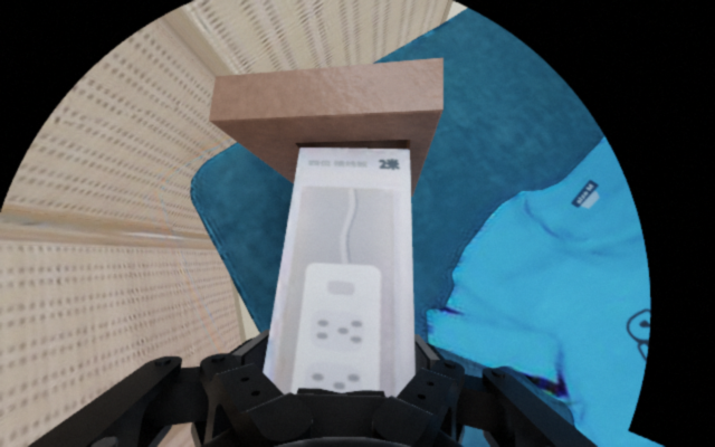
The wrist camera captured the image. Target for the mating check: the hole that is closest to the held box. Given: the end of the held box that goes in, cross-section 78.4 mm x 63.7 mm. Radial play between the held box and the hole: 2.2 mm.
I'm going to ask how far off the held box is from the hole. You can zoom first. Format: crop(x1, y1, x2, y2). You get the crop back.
crop(180, 17, 610, 447)
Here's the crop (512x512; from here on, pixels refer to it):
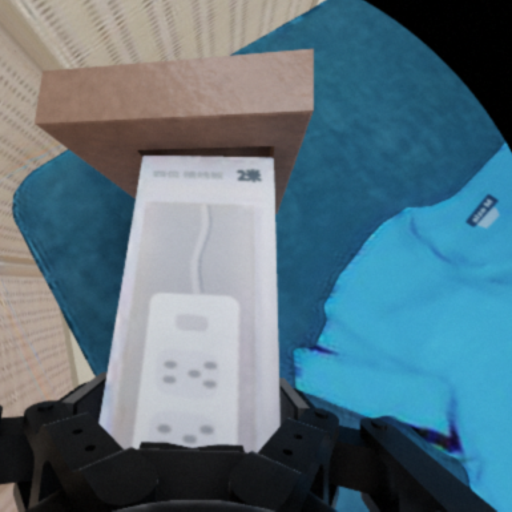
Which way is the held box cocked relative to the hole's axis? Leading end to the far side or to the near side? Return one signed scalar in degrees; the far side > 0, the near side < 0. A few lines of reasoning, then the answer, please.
If it were straight, the held box would be seen about 69° from end-on
It's seen about 58° from end-on
Its back end leans 69 - 58 = 11° to the near side, so its leading end points to the far side
Answer: 11
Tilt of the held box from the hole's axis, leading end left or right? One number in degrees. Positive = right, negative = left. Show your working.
Leading end at (210, 184)
50 mm back along its center line: (205, 251)
If it were straight, that would be at (206, 254)
The difference has a component of 0.9 px left
At about 1.51 px/mm, that's 0.9 / 1.51 = 0.6 mm
Its back end leans asin(0.6 / 50) = 1° that way, so its leading end points right
Answer: 1
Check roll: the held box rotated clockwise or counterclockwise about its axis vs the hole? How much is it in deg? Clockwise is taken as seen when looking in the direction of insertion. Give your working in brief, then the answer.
Across its leading end, its midline runs from (155, 183) to (266, 185)
Matched to the hole, that would run from (156, 185) to (266, 182)
So it's rolled about 5° clockwise
Answer: clockwise, 5°
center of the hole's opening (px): (211, 172)
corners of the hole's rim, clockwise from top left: (136, 149), (274, 146), (267, 189), (170, 189)
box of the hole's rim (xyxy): [136, 146, 274, 189]
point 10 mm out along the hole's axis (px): (210, 185)
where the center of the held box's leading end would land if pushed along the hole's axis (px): (210, 171)
